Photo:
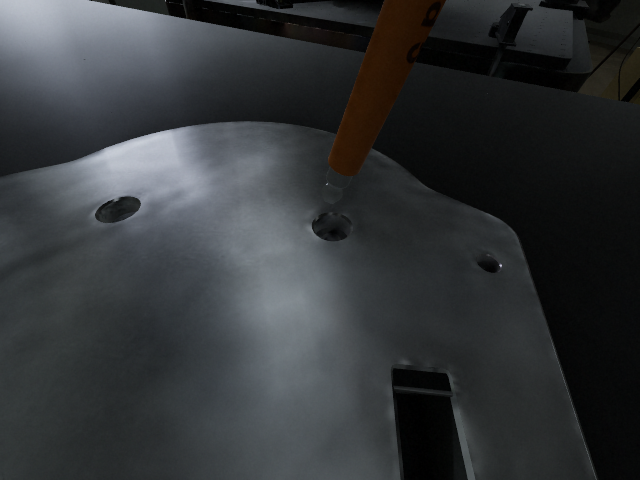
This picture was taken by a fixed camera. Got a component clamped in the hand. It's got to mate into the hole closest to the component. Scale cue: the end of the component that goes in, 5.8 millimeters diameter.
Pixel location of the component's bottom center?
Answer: [329, 198]

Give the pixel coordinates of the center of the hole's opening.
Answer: [332, 226]

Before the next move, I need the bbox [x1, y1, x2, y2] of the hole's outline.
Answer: [313, 213, 350, 239]

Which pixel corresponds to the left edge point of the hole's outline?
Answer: [313, 224]

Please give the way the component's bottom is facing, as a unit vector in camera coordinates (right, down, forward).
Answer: [-0.26, 0.54, 0.81]

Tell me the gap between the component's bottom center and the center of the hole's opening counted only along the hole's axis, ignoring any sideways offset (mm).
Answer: 16

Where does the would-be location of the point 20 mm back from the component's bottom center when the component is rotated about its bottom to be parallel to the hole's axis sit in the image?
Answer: [335, 120]

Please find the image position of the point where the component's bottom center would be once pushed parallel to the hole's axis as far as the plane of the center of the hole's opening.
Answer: [326, 238]

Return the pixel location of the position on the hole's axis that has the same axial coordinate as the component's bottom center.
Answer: [335, 185]

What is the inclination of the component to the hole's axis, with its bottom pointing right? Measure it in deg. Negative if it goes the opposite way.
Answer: -14

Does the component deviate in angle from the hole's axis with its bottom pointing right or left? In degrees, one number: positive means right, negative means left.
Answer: -14

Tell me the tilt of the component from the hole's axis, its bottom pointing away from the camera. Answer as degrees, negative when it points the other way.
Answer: 7

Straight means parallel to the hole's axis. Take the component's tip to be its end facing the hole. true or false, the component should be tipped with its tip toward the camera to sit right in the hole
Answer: true

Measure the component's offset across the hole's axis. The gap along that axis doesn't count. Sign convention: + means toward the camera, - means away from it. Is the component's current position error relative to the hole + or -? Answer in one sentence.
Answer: The error is +.

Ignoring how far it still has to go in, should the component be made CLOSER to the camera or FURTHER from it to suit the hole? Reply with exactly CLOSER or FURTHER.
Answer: FURTHER

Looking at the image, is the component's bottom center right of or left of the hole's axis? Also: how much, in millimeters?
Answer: 1 mm left

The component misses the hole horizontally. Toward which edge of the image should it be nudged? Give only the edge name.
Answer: right
